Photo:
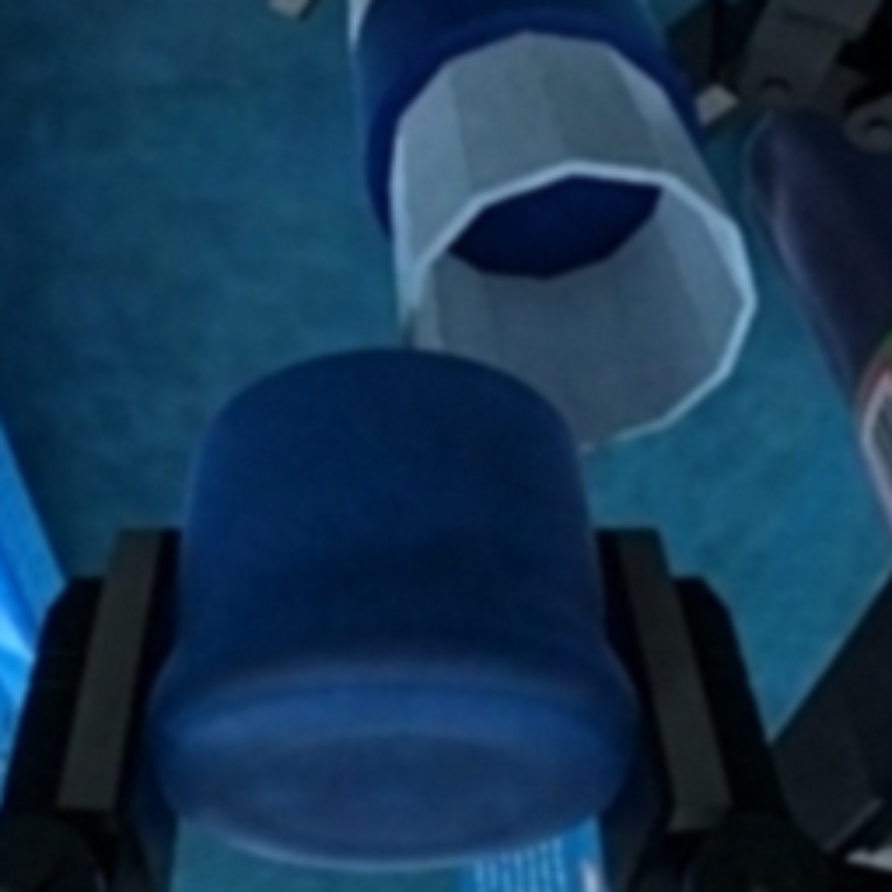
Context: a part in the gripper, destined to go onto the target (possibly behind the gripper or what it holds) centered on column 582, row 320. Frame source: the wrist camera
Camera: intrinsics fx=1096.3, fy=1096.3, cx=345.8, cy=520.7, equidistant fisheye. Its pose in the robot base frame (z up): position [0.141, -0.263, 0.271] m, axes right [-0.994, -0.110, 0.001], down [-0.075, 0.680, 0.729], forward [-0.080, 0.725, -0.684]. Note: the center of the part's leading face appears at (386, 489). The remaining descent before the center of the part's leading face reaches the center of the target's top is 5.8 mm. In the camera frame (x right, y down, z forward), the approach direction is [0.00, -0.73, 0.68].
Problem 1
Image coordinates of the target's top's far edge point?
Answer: (588, 451)
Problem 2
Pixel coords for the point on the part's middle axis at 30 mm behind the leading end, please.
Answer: (391, 723)
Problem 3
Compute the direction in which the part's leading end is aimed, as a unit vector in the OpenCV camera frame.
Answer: [0.00, -0.80, 0.61]
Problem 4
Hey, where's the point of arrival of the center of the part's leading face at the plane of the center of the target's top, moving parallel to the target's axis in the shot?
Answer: (385, 455)
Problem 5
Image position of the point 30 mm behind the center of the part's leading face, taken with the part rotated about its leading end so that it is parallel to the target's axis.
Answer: (394, 708)
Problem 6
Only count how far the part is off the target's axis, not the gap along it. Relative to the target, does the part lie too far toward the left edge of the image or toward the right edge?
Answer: It lies too far toward the left edge.
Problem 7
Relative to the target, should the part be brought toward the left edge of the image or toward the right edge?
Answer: It should be brought toward the right edge.
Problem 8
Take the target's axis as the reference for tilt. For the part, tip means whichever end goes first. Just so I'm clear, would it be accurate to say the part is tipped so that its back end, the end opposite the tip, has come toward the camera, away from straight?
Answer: No
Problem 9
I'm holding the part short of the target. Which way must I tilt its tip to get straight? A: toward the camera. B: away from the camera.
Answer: B
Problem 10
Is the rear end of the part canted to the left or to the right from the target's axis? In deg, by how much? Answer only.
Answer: Left, 1.4 degrees
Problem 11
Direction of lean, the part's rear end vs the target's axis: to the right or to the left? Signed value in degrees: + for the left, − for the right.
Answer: +1.4
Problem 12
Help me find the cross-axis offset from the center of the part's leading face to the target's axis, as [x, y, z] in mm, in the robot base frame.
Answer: [-18.5, -22.4, 0.0]
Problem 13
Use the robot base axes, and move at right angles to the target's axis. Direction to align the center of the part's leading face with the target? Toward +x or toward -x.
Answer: -x
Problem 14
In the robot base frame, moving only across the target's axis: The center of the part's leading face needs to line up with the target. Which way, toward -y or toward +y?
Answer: -y
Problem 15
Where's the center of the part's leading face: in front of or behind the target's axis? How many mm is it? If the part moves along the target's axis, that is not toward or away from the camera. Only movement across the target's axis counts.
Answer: Behind, 16 mm
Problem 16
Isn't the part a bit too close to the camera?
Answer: No
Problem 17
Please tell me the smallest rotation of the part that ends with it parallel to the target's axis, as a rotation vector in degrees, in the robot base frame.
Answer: [6, 0, 0]
